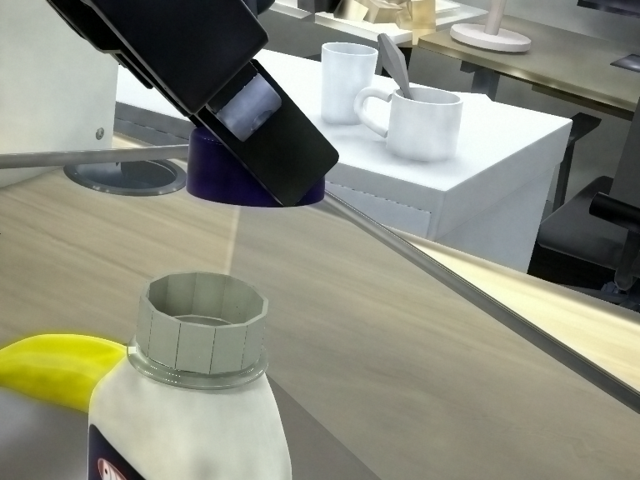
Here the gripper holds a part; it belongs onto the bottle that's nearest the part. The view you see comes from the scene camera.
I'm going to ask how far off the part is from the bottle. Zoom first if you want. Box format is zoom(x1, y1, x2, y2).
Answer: zoom(30, 70, 400, 440)
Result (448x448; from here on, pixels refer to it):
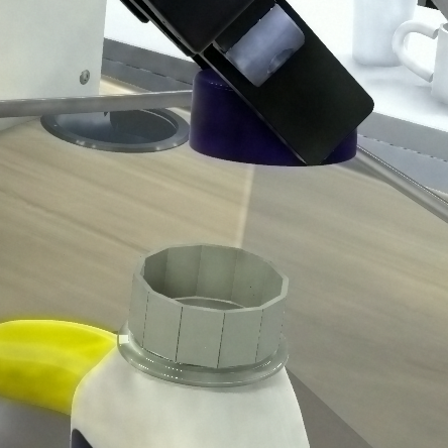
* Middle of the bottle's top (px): (212, 275)
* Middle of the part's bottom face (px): (272, 149)
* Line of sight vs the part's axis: 78 degrees
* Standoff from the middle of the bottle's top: 22 mm
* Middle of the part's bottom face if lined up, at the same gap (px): (223, 188)
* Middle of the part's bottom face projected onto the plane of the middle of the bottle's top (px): (261, 229)

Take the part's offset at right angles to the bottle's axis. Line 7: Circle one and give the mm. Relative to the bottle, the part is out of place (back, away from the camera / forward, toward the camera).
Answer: Back, away from the camera, 30 mm

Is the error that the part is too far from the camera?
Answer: Yes

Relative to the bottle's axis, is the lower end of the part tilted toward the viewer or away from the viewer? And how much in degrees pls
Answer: 8 degrees toward

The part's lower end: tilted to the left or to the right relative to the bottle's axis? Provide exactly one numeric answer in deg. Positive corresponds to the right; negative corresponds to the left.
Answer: 4

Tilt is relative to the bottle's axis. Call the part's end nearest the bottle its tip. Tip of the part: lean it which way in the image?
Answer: Left
